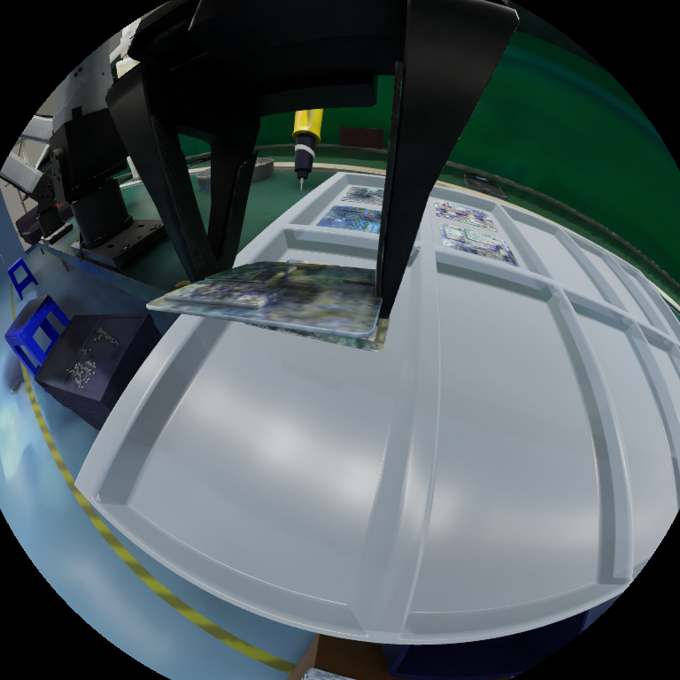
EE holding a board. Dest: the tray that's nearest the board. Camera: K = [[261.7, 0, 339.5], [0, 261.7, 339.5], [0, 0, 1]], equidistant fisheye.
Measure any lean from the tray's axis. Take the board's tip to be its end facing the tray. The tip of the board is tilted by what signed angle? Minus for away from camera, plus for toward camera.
+22°

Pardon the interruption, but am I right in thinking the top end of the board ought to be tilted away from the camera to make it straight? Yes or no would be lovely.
No

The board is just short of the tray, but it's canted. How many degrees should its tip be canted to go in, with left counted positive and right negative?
-7°

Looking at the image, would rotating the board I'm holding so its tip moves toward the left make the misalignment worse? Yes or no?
Yes

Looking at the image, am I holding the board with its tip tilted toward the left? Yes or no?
Yes

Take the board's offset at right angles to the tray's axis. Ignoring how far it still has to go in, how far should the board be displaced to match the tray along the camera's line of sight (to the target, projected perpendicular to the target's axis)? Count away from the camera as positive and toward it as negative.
-1 mm
